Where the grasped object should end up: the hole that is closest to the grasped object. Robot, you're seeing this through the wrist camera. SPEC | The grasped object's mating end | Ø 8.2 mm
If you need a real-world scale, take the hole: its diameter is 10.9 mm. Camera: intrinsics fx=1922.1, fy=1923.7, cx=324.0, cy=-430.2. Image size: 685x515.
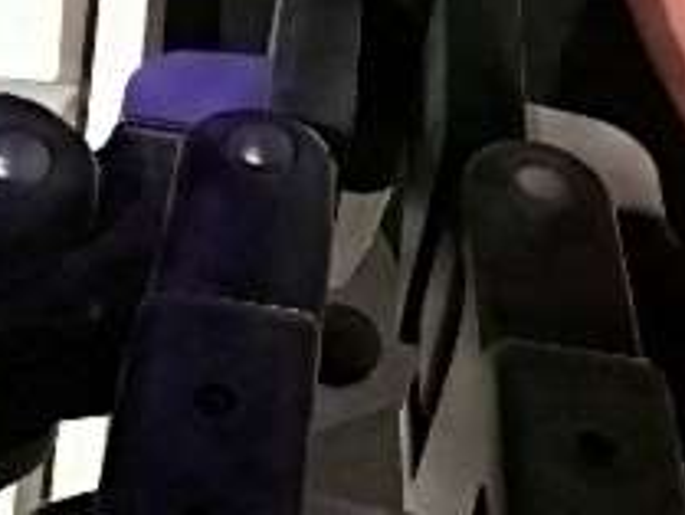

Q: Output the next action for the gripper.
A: Swing the grasped object's back end 5° left and 8° closer to the camera, pivoting on its leading end. Move the grasped object 1.2 mm right and 8.4 mm farther from the camera. Then guide it straight in.
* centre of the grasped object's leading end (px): (331, 274)
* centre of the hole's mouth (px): (335, 344)
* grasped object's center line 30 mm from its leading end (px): (375, 60)
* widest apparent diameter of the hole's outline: 93 px
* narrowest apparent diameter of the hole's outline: 83 px
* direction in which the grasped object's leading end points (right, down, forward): [-0.15, 0.88, 0.46]
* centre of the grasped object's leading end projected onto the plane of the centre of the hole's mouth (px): (318, 409)
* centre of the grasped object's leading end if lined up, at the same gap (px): (348, 209)
